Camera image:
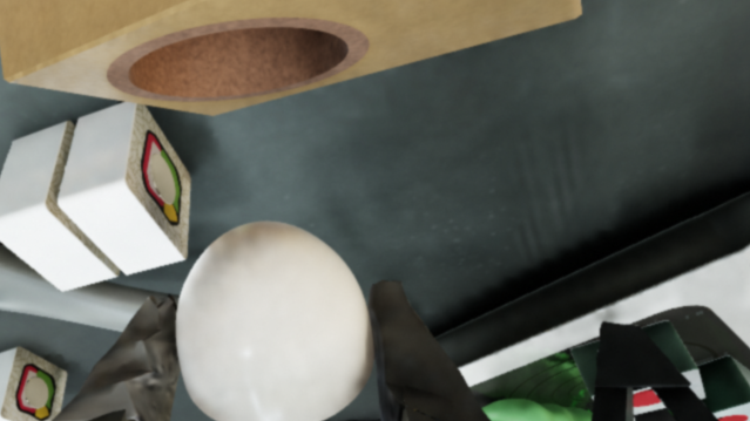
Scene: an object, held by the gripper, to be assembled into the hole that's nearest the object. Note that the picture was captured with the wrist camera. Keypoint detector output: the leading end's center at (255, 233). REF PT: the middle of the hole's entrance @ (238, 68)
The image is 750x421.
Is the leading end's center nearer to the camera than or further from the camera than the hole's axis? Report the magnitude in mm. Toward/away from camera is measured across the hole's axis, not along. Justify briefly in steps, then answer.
Leading end at (255, 233), hole at (238, 68)
Gap along the axis ≈ 29.4 mm
Pushed straight in, it lands at (234, 68)
Its miss has a component of 1.0 px nearer to the camera
Scale that way ≈ 1.63 px/mm
Offset = 1.0 / 1.63 = 0.6 mm
So: 0.6 mm nearer
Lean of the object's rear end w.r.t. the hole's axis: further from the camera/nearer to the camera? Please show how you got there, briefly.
If it were straight, the object would be seen about 91° from end-on
It's seen about 122° from end-on
Its rear end leans 122 - 91 = 31° further from the camera, so its leading end points nearer to the camera
So: further
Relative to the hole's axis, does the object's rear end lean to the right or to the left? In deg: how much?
3° right
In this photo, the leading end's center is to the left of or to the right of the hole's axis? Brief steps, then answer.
Leading end at (255, 233), hole at (238, 68)
Gap along the axis ≈ 29.4 mm
Pushed straight in, it lands at (234, 68)
Its miss has a component of 3.9 px to the left
Scale that way ≈ 5.67 px/mm
Offset = 3.9 / 5.67 = 0.7 mm
So: left
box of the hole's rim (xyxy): [128, 27, 348, 97]
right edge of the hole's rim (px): (346, 55)
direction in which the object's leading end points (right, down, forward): [-0.15, -0.83, -0.53]
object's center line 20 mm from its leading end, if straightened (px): (268, 344)
